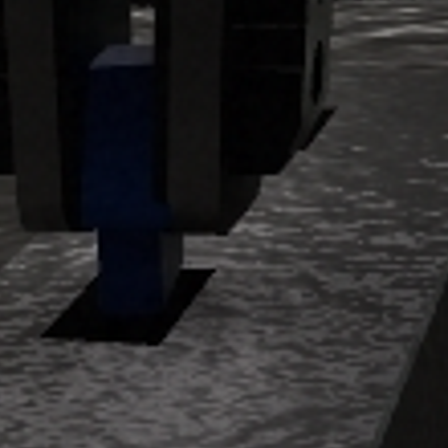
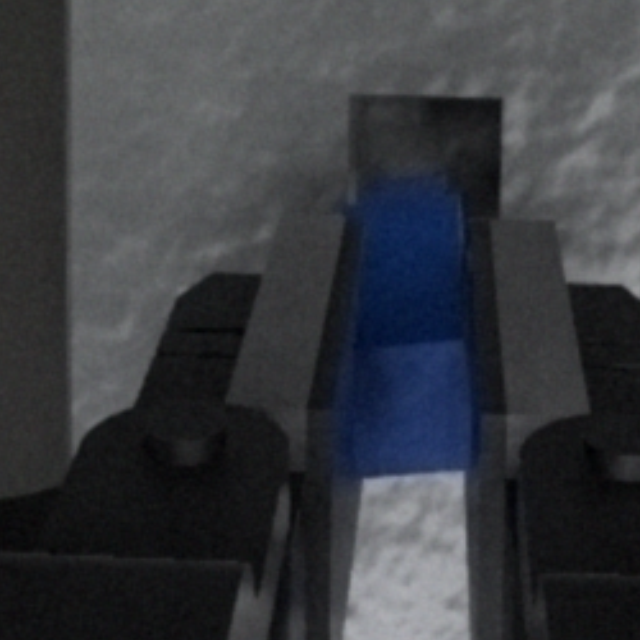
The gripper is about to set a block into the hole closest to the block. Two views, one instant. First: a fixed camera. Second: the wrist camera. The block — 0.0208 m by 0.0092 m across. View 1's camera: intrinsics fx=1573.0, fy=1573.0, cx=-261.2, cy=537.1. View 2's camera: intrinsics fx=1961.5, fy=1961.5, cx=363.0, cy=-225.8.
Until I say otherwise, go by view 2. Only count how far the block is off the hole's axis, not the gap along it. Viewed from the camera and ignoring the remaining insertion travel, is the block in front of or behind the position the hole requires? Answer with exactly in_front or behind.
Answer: behind
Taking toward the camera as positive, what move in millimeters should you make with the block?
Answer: 4 mm
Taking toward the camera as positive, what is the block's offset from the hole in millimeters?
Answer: -4 mm
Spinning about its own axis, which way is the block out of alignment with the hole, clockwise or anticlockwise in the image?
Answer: It's out anticlockwise.
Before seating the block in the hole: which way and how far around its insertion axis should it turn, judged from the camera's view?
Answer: clockwise 7°
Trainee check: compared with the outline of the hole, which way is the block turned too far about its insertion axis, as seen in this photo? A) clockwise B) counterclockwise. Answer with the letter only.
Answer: B
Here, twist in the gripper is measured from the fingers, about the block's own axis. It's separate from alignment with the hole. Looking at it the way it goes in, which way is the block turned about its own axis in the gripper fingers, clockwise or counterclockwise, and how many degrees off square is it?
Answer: 7° counterclockwise
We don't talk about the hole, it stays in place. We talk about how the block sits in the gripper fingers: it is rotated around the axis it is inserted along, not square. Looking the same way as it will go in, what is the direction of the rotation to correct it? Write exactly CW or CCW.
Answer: CW
